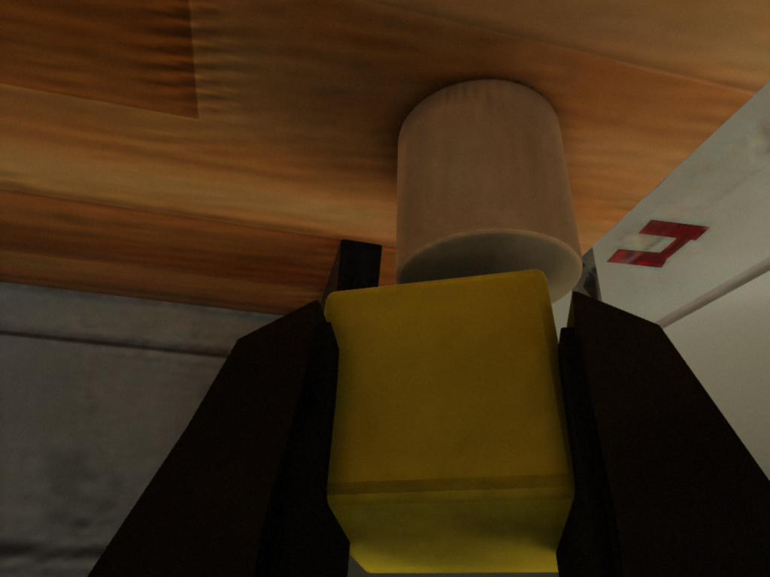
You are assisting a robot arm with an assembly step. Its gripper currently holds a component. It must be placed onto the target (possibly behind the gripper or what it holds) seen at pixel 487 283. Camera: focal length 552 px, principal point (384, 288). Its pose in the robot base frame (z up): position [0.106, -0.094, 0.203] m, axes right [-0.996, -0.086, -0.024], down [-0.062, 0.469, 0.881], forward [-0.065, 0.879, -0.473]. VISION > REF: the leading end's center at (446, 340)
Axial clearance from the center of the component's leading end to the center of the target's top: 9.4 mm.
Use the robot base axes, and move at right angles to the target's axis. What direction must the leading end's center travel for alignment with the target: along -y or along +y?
-y

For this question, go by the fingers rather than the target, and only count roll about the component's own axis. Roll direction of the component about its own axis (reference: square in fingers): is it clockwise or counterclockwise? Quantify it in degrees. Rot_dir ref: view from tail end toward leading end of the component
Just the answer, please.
5 deg counterclockwise

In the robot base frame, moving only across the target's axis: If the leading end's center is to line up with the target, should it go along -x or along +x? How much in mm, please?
6 mm -x

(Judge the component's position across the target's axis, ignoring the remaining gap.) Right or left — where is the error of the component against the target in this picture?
Left

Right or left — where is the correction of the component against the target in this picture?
Right

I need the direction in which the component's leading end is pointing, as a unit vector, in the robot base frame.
[-0.05, 0.21, -0.98]

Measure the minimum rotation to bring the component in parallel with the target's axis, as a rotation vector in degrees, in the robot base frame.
[-12, -3, 0]

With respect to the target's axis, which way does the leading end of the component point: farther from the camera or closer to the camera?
farther

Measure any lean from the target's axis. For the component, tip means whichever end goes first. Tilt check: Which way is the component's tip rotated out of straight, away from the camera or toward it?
The tip is rotated 12° away from the camera.
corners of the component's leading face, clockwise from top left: (324, 287), (544, 262), (546, 384), (376, 396)
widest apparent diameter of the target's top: 189 px
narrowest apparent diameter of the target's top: 88 px
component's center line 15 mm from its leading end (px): (448, 433)
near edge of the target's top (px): (488, 231)
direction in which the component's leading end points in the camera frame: [0.05, -0.76, 0.65]
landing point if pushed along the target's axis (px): (444, 285)
